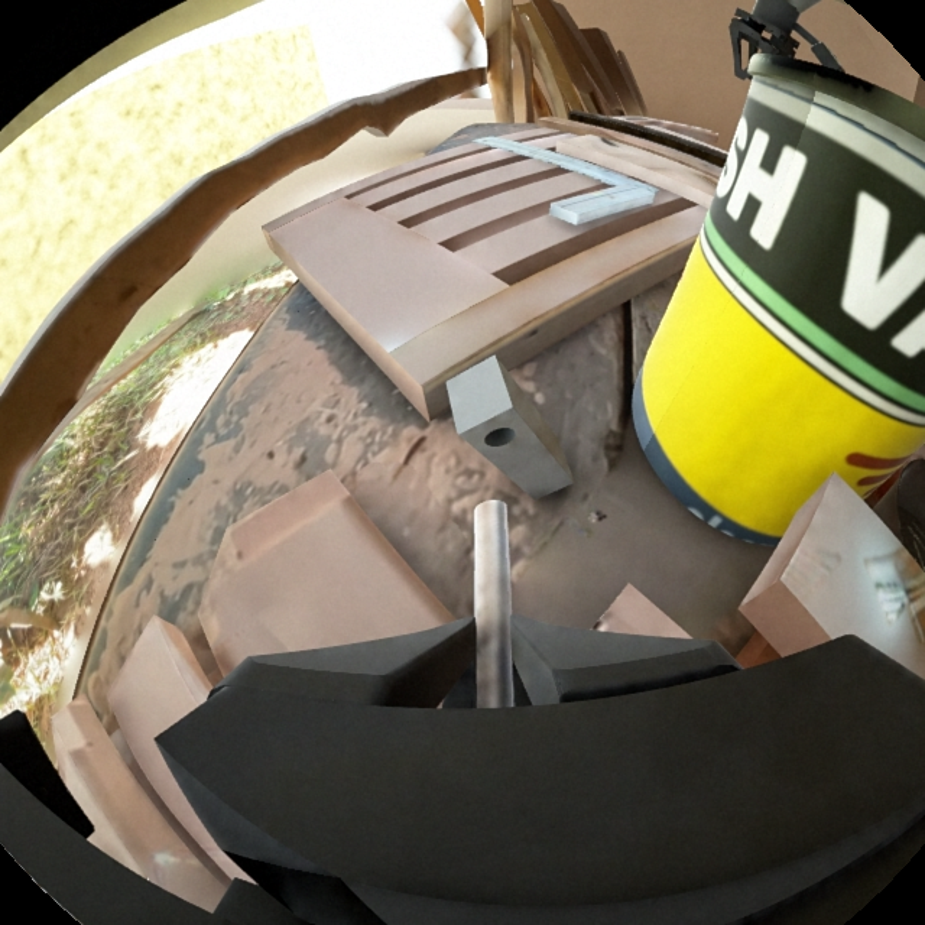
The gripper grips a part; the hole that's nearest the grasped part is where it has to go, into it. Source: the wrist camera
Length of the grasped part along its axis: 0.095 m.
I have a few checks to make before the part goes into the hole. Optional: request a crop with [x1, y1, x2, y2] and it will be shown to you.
[340, 360, 600, 620]
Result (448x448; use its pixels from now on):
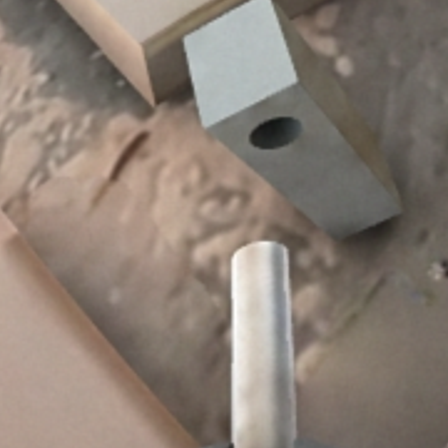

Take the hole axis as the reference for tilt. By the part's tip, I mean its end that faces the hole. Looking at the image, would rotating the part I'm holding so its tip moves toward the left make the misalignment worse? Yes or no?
No

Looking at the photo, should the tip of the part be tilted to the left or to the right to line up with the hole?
To the left.

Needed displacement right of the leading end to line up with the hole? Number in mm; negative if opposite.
9.4

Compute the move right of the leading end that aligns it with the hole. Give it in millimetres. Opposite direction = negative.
9.4

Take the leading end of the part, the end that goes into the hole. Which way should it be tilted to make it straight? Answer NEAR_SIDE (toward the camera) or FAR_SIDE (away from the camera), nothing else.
NEAR_SIDE

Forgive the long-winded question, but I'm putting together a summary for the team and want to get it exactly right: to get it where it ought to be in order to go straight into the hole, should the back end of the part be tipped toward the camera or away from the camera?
Away

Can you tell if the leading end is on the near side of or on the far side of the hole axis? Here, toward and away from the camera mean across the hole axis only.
Near side
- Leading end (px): [260, 254]
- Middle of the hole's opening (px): [276, 133]
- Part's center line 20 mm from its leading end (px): [263, 345]
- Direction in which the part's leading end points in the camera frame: [0.01, -0.73, 0.69]
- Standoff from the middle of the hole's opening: 28.5 mm
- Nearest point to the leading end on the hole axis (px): [309, 249]
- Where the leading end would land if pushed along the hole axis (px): [231, 135]
